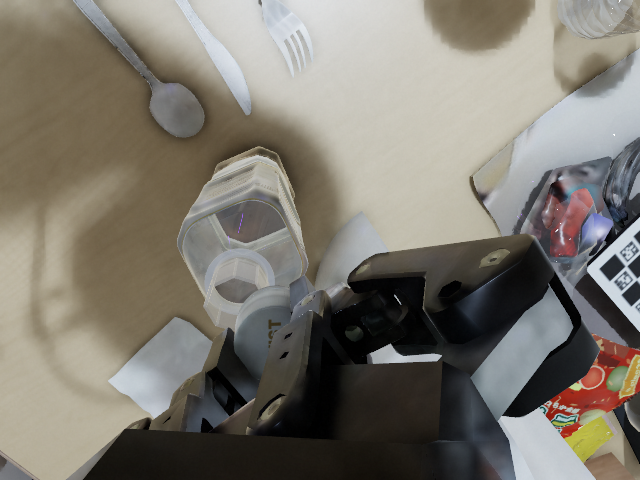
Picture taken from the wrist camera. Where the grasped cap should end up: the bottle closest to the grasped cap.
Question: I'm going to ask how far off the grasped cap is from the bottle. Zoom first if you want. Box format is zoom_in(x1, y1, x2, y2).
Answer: zoom_in(170, 230, 380, 440)
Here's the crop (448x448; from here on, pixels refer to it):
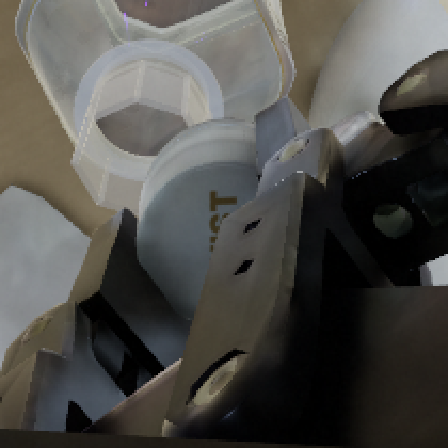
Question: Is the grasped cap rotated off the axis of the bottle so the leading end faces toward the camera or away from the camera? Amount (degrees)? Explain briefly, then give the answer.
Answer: Leading end at (223, 199)
10 mm back along its center line: (223, 218)
If it were straight, that would be at (223, 228)
The difference has a component of 9.2 px toward the camera
At about 4.83 px/mm, that's 9.2 / 4.83 = 1.9 mm
Its back end leans asin(1.9 / 10) = 11° that way, so its leading end points away from the camera
Answer: away, 11°
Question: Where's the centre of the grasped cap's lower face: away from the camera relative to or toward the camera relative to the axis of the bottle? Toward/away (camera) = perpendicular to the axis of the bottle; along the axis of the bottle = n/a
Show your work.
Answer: Leading end at (223, 199), bottle at (142, 159)
Gap along the axis ≈ 5.9 mm
Pushed straight on, it lands at (223, 184)
Its miss has a component of 21.5 px away from the camera
Scale that way ≈ 4.57 px/mm
Offset = 21.5 / 4.57 = 4.7 mm
Answer: away
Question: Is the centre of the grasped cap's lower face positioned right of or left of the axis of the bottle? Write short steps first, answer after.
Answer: Leading end at (223, 199), bottle at (142, 159)
Gap along the axis ≈ 5.9 mm
Pushed straight on, it lands at (223, 184)
Its miss has a component of 82.7 px right
Scale that way ≈ 5.2 px/mm
Offset = 82.7 / 5.2 = 15.9 mm
Answer: right
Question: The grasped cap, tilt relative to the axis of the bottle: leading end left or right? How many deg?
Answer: right, 1°
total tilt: 11°
